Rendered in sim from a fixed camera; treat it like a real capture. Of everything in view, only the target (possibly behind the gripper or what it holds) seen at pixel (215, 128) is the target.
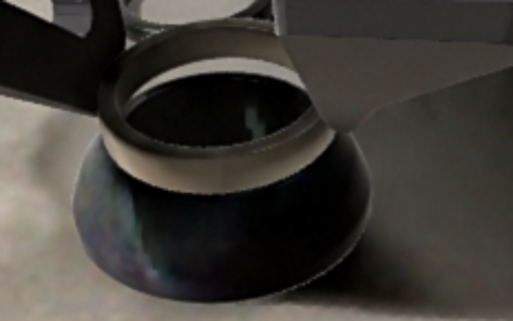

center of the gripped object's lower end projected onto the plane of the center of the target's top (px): (223, 142)
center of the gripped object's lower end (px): (221, 115)

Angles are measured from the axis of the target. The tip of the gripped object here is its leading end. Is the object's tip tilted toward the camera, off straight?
No.

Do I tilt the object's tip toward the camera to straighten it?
Yes.
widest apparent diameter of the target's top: 240 px
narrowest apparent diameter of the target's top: 130 px

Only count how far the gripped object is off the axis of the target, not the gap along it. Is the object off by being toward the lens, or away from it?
Toward the lens, 4 mm.

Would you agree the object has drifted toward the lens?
Yes
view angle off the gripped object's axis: 54°
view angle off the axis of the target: 57°
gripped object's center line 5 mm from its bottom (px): (217, 87)
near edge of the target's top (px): (222, 201)
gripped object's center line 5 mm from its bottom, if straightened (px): (218, 86)
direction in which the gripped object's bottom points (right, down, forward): [0.08, 0.73, 0.68]
